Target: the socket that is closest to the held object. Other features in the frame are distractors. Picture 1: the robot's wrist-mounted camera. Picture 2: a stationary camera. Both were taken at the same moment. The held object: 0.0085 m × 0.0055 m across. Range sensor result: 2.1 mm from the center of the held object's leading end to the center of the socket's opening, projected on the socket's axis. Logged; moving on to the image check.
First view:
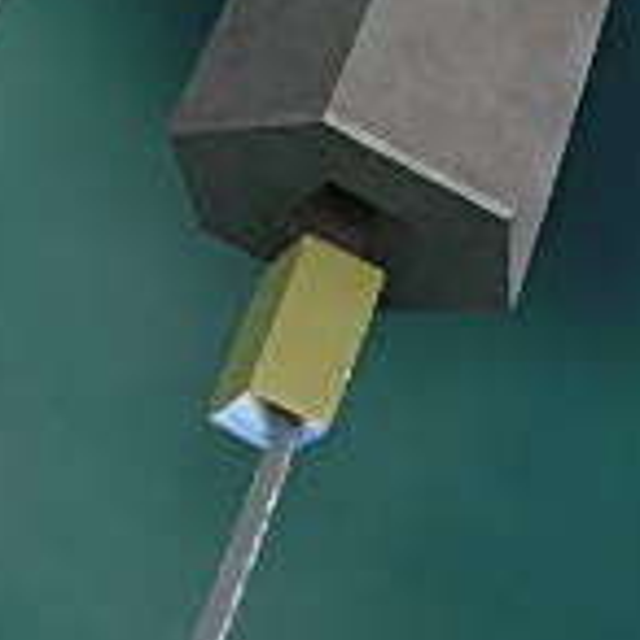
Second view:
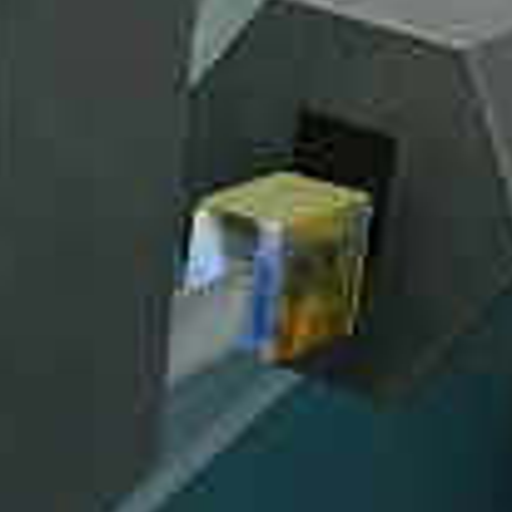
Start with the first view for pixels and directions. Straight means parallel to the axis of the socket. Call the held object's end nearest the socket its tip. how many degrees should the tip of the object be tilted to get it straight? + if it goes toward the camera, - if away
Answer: +2°

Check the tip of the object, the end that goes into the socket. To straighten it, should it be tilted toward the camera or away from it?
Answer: Toward the camera

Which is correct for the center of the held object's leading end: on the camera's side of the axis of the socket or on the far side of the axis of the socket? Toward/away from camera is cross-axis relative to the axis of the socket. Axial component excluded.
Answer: Far side

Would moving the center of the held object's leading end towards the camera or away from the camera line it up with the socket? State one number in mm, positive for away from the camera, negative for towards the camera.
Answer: -2.6
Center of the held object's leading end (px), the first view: (324, 269)
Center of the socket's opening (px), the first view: (342, 226)
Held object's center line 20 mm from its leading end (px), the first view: (214, 552)
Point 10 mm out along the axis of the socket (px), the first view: (287, 365)
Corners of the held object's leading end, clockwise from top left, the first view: (263, 271), (311, 228), (389, 267), (337, 307)
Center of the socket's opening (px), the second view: (335, 200)
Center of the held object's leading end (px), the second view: (321, 251)
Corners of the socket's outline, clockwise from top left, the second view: (300, 108), (398, 137), (370, 291), (273, 261)
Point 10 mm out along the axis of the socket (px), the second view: (255, 233)
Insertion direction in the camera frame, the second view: [0.45, -0.21, 0.87]
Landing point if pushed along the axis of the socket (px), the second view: (338, 244)
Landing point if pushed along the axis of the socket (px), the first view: (335, 242)

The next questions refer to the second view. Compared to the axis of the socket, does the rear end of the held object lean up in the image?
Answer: Yes
